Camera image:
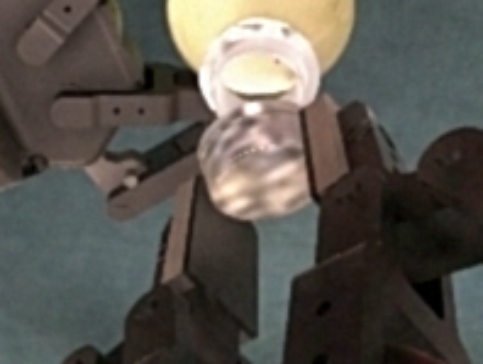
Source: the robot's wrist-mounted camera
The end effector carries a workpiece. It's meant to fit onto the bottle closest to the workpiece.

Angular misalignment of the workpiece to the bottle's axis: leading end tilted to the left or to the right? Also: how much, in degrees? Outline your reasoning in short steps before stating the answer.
Leading end at [258, 142]
10 mm back along its center line: [269, 176]
If it were straight, that would be at [259, 166]
The difference has a component of 10.4 px to the right
At about 4.62 px/mm, that's 10.4 / 4.62 = 2.3 mm
Its rear end leans asin(2.3 / 10) = 13° that way, so its leading end points to the left
=> left, 13°
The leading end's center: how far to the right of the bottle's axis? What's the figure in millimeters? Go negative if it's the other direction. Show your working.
Leading end at [258, 142], bottle at [259, 95]
Gap along the axis ≈ 24.0 mm
Pushed straight on, it lands at [258, 95]
Its miss has a component of 1.4 px to the left
Scale that way ≈ 3.93 px/mm
Offset = 1.4 / 3.93 = 0.4 mm
=> -0.4
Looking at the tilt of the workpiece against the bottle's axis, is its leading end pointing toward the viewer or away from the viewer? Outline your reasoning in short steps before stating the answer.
Leading end at [258, 142]
10 mm back along its center line: [269, 176]
If it were straight, that would be at [259, 166]
The difference has a component of 12.3 px away from the viewer
At about 3.89 px/mm, that's 12.3 / 3.89 = 3.2 mm
Its rear end leans asin(3.2 / 10) = 19° that way, so its leading end points toward the viewer
=> toward
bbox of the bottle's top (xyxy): [211, 50, 308, 137]
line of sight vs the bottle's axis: 27°
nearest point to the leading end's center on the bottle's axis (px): [260, 143]
